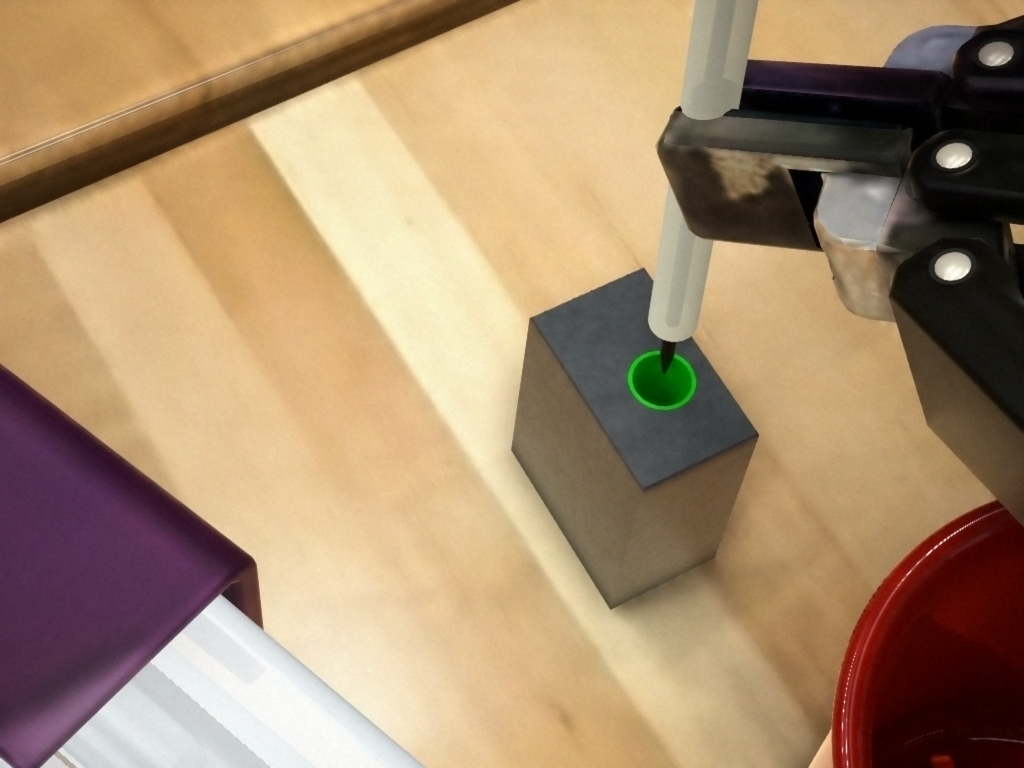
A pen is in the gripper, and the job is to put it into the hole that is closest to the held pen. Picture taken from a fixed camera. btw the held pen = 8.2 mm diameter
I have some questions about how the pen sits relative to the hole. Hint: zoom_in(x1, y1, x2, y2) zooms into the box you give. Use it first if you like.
zoom_in(570, 280, 750, 460)
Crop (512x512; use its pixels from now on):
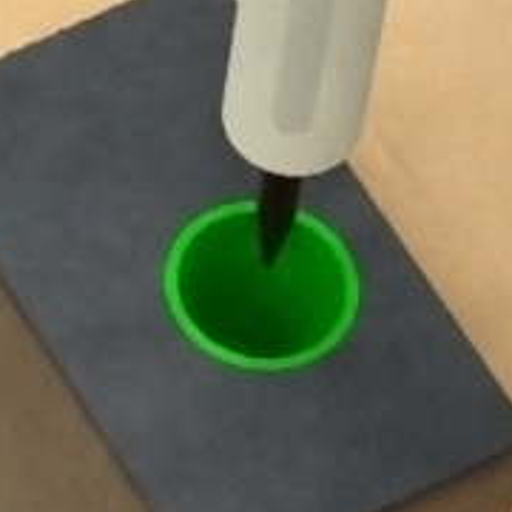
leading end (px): [268, 261]
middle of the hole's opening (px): [262, 284]
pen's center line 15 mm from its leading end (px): [290, 126]
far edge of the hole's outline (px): [280, 214]
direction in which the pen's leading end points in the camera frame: [-0.02, 0.52, 0.85]
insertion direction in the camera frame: [-0.07, 0.50, 0.87]
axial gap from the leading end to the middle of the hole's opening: 2 mm
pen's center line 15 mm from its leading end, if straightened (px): [302, 131]
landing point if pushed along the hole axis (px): [263, 280]

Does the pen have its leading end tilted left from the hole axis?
no

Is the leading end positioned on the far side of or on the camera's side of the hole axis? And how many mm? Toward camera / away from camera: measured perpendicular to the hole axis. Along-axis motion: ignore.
0 mm
